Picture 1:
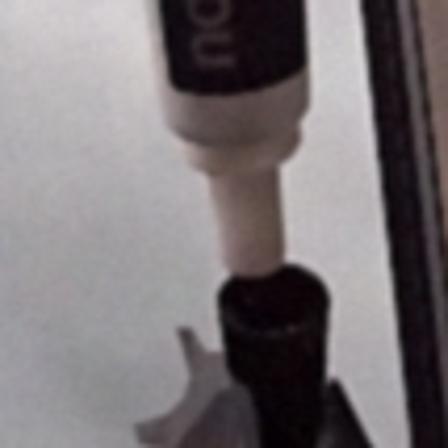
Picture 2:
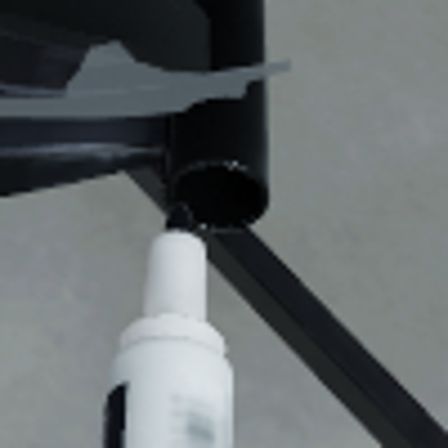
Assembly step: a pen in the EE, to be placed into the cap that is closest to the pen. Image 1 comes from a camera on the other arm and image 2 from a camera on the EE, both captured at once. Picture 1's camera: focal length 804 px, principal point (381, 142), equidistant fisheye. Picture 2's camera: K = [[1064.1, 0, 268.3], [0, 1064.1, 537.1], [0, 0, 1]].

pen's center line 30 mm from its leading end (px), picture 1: (233, 76)
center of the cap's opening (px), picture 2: (216, 199)
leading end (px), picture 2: (179, 205)
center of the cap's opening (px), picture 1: (273, 297)
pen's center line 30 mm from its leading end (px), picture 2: (170, 396)
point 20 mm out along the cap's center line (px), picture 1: (268, 162)
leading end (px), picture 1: (260, 306)
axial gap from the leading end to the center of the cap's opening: 3.3 mm
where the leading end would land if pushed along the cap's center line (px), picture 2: (180, 185)
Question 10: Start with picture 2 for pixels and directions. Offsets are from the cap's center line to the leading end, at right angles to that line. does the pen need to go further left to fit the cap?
no
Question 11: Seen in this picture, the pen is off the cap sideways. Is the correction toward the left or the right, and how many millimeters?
Toward the right, 4.8 mm
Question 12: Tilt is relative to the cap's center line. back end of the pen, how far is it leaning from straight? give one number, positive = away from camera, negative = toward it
-3.2°
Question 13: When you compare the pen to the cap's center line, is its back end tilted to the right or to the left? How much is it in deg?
right, 0.5°
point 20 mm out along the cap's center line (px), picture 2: (211, 323)
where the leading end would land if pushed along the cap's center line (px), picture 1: (261, 325)
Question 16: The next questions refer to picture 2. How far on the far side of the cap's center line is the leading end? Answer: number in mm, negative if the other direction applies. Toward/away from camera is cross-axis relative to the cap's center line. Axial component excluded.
-2.0
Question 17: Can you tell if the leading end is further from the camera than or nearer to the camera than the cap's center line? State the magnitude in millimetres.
nearer, 2.0 mm
